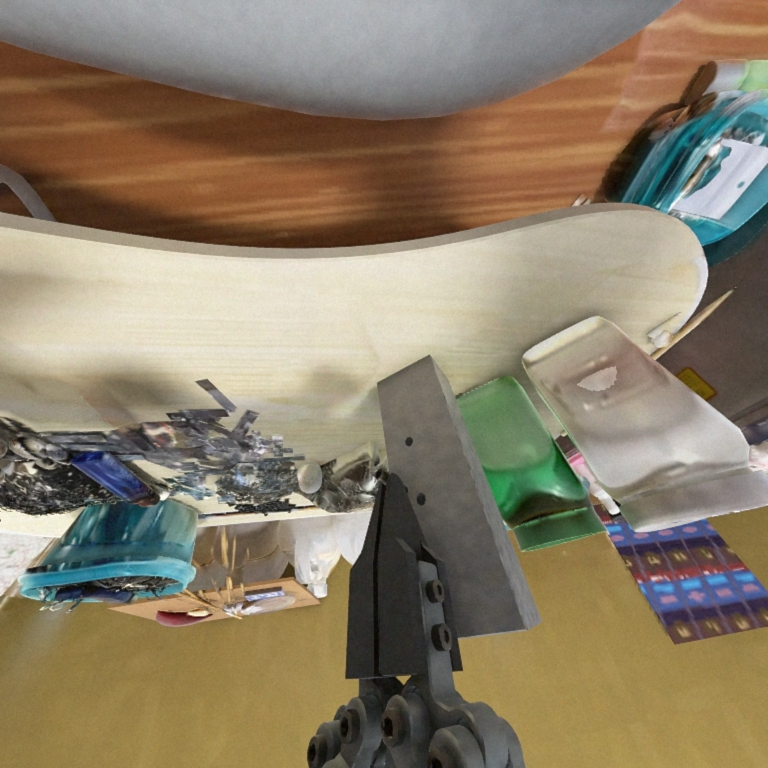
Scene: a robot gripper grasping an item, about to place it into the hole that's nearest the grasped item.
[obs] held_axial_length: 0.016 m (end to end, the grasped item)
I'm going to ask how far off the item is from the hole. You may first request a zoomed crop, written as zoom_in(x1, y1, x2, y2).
zoom_in(350, 460, 450, 560)
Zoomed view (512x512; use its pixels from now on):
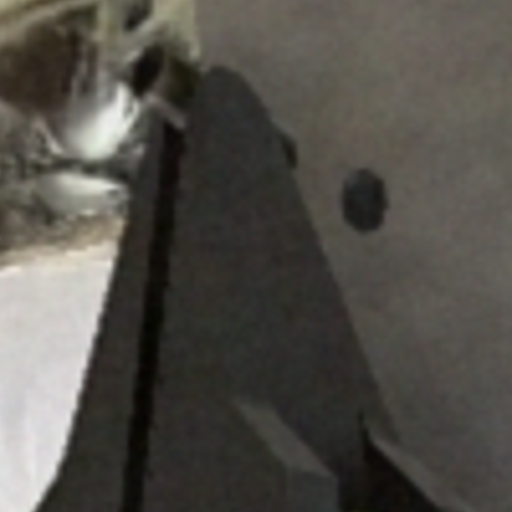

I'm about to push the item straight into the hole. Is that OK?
No. Tilt the item's tail end 6° toward the bottom of the picture and 19° nearer to the camera, pivoting on its leading end. Then push it straight in.

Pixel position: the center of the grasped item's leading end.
(280, 159)

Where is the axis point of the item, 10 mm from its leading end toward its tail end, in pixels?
(200, 106)

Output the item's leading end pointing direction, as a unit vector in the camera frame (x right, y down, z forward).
[0.71, 0.60, 0.37]

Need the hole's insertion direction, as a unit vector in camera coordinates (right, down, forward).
[0.54, 0.51, 0.67]

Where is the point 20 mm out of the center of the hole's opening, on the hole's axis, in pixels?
(259, 149)

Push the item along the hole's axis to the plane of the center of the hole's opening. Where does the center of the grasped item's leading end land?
(364, 200)
